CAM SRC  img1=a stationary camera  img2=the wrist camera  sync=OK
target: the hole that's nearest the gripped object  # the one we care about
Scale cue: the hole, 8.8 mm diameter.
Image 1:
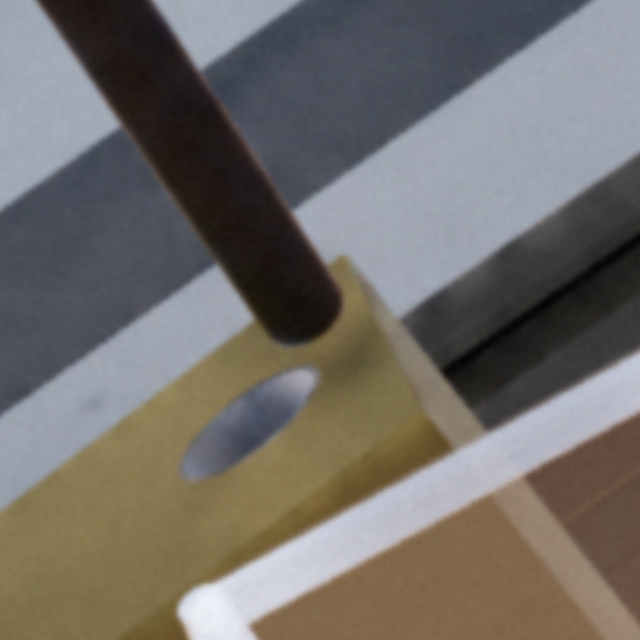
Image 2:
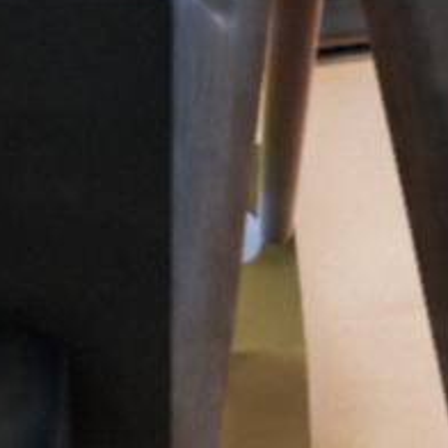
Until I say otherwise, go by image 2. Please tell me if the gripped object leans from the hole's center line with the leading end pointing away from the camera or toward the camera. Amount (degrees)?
Away, 2 degrees
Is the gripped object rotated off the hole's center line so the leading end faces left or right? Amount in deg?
Left, 4 degrees
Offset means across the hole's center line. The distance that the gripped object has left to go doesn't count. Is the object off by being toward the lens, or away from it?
Toward the lens, 1.4 mm.
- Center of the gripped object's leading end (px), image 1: (316, 330)
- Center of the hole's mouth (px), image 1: (248, 422)
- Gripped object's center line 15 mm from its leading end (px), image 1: (173, 117)
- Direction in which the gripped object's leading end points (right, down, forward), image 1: [0.51, 0.80, 0.32]
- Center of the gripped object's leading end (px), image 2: (274, 232)
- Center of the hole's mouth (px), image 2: (229, 236)
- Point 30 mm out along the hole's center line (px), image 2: (215, 119)
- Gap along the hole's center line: 2.4 mm
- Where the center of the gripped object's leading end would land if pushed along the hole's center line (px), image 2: (274, 241)
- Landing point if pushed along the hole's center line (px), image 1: (341, 362)
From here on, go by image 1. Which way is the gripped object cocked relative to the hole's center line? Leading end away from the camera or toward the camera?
Away
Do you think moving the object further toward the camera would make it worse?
Yes
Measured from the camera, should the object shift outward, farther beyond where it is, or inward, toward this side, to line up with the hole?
Outward
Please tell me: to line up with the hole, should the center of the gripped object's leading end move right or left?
Left
